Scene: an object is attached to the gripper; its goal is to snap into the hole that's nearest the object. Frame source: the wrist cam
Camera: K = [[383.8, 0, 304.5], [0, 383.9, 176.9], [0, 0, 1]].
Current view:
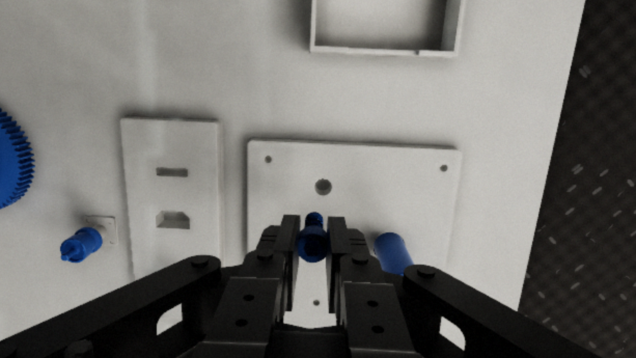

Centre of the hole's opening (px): (323, 187)
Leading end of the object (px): (314, 220)
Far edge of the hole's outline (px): (323, 195)
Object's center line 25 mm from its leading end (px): (312, 244)
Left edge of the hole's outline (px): (314, 187)
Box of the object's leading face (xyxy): [305, 211, 323, 228]
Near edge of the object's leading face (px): (314, 211)
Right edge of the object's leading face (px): (323, 220)
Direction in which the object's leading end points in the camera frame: [0.04, -0.29, 0.96]
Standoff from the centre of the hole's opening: 27.2 mm
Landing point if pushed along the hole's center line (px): (314, 200)
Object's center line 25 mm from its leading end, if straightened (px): (313, 243)
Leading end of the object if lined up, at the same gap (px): (323, 204)
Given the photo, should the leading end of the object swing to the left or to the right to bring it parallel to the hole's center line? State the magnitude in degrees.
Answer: Left, 1°
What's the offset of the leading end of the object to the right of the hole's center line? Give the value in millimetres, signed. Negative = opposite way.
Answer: -4.5
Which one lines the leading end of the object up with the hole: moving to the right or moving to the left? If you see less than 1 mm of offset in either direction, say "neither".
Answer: Right
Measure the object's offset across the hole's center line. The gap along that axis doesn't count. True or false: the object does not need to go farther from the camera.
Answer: True
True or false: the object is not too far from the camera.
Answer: False
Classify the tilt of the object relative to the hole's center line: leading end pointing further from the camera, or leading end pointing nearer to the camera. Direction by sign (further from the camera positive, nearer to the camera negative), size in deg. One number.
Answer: -1
